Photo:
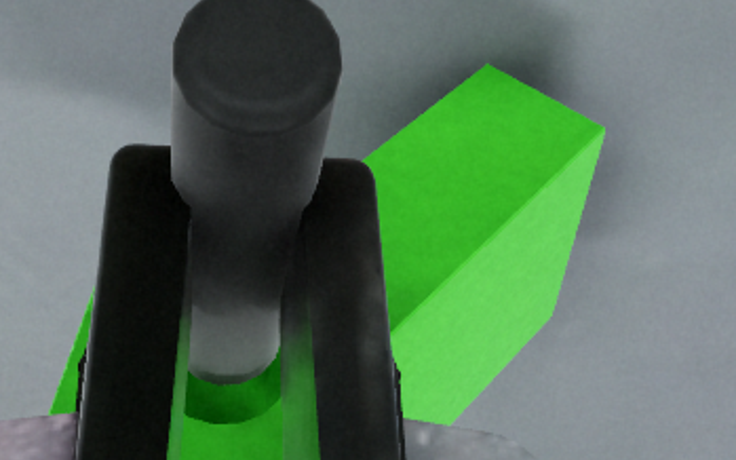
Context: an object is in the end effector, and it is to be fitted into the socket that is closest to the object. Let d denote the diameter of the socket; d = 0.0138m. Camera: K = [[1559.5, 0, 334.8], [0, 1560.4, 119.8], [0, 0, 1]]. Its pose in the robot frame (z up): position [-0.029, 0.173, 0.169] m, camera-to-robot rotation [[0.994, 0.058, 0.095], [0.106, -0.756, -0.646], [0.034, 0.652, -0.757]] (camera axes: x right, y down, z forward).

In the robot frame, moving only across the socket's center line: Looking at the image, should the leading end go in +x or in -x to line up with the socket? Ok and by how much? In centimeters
0.0 cm
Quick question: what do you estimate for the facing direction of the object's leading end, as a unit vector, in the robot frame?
[0.01, -0.91, -0.42]
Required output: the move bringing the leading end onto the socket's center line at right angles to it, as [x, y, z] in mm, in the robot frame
[-0.1, 0.0, 2.2]
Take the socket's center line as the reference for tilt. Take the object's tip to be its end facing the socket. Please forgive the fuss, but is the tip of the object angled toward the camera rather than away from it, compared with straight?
No
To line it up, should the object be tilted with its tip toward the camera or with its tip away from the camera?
Tilt it 24.7° with its tip toward the camera.
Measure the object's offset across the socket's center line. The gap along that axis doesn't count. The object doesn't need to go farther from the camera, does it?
No, it doesn't.
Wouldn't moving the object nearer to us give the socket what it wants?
Yes
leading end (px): (225, 335)
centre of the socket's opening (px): (221, 372)
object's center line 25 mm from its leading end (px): (234, 257)
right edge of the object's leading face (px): (279, 340)
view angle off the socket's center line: 40.2 degrees
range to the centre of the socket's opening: 17.0 cm
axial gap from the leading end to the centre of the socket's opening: 0.3 cm
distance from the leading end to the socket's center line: 0.2 cm
